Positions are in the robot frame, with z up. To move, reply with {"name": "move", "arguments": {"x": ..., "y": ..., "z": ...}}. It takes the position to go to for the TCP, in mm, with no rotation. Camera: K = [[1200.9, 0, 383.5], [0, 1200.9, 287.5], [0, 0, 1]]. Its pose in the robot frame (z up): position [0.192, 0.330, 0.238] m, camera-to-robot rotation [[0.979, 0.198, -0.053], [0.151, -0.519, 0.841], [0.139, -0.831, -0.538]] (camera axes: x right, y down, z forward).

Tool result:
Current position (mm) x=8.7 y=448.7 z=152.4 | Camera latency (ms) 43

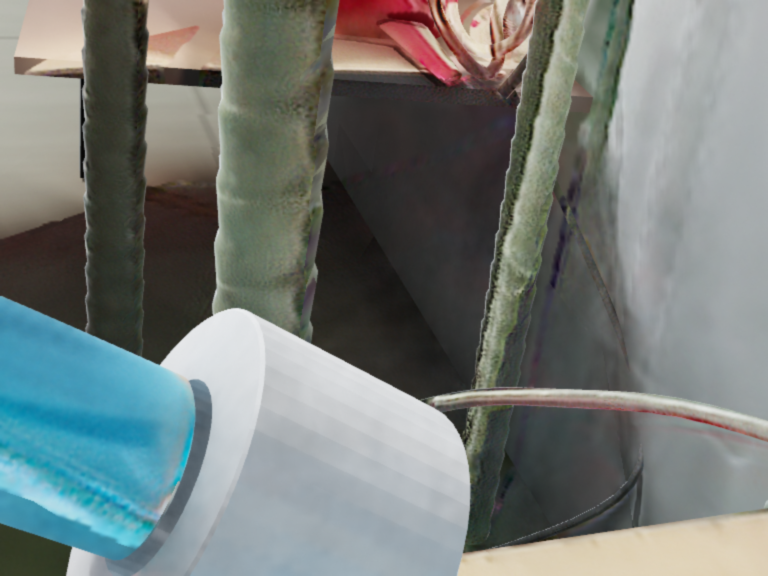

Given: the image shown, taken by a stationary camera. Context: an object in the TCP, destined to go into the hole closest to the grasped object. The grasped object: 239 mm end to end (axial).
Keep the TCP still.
{"name": "move", "arguments": {"x": 8.7, "y": 448.7, "z": 152.4}}
